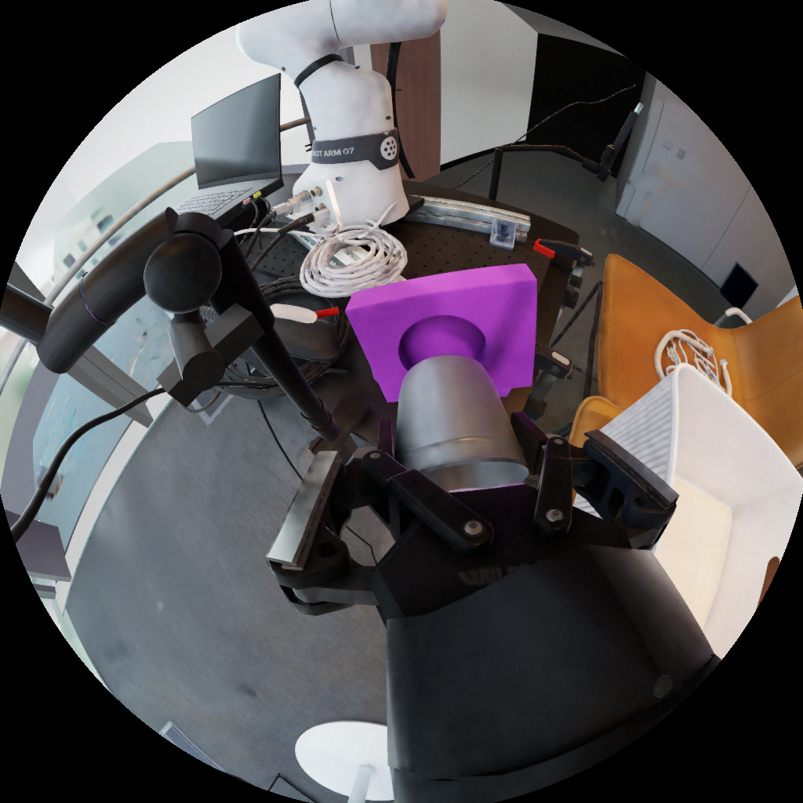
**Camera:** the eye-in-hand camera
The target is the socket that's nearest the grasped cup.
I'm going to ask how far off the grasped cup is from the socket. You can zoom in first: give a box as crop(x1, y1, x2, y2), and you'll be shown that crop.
crop(290, 230, 600, 540)
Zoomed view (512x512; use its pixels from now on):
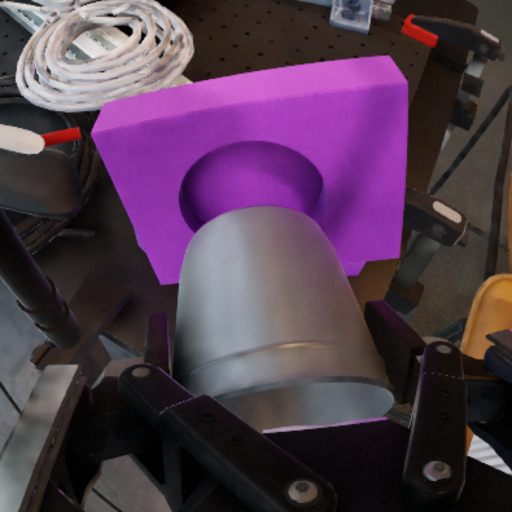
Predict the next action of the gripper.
Swing the grasped cup's back end 7° left and 7° to the near side, pivoting on its leading end. Shift the grasped cup 3.0 mm to the near side. Then slide it straight in.
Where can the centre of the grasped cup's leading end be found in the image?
(255,251)
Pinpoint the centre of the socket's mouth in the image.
(253,203)
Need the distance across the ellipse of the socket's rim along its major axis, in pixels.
148
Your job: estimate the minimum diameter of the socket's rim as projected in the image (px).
113
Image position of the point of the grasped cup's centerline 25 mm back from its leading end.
(264,303)
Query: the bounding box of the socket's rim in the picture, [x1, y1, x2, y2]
[178, 140, 327, 254]
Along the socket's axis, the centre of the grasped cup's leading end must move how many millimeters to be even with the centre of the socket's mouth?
26.7 mm
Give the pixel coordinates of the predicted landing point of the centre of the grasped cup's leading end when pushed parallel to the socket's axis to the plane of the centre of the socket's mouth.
(253,208)
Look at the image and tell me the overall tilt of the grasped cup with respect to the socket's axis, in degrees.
10
